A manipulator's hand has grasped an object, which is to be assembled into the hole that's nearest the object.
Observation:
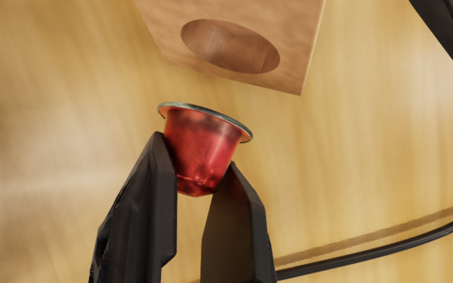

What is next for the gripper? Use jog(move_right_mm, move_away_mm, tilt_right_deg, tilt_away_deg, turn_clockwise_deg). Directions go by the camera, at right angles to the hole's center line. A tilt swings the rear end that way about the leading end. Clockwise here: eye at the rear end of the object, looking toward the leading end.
jog(0.4, -4.1, 0, 0, 0)
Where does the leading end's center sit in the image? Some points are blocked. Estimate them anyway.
[205, 121]
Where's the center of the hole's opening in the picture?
[229, 49]
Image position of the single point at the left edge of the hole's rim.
[180, 32]
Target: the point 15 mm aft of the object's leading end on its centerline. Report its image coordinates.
[193, 159]
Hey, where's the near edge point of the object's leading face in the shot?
[209, 107]
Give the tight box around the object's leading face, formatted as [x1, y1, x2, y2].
[157, 100, 253, 140]
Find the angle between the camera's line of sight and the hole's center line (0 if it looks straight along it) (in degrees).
64
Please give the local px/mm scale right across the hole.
2.7
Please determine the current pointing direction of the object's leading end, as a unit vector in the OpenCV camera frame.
[0.29, -0.93, 0.22]
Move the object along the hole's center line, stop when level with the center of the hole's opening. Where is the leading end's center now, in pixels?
[227, 53]
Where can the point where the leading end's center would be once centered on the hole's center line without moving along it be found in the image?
[207, 119]
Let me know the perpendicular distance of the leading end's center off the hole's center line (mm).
4.1
